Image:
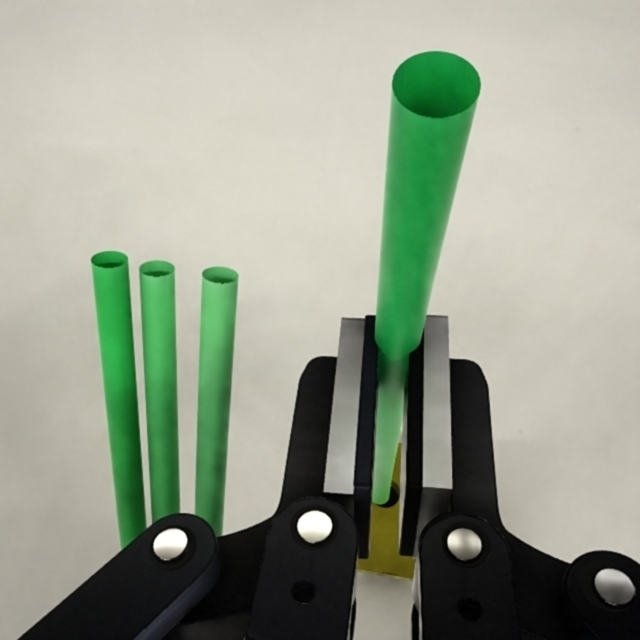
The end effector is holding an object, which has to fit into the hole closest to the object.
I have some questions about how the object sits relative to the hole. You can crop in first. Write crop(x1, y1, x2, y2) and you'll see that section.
crop(330, 460, 430, 560)
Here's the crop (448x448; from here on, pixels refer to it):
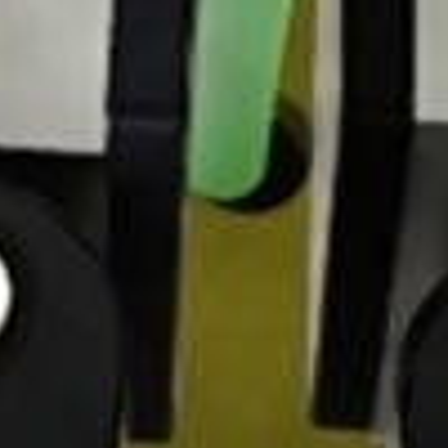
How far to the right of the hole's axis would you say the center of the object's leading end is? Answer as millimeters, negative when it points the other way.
-2.8
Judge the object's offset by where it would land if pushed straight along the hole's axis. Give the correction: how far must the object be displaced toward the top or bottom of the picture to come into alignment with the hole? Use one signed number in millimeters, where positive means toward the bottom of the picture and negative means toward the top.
-3.9 mm
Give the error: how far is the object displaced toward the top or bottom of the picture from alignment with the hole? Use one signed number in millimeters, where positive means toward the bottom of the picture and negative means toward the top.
+3.9 mm
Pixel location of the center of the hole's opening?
(246, 147)
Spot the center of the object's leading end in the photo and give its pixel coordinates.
(221, 157)
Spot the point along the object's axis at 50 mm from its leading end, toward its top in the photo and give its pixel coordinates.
(235, 61)
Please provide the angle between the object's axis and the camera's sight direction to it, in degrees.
8°
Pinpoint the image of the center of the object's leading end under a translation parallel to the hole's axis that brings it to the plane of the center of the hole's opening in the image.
(219, 188)
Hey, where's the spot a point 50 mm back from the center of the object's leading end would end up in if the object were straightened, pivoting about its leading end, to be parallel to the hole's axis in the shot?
(228, 62)
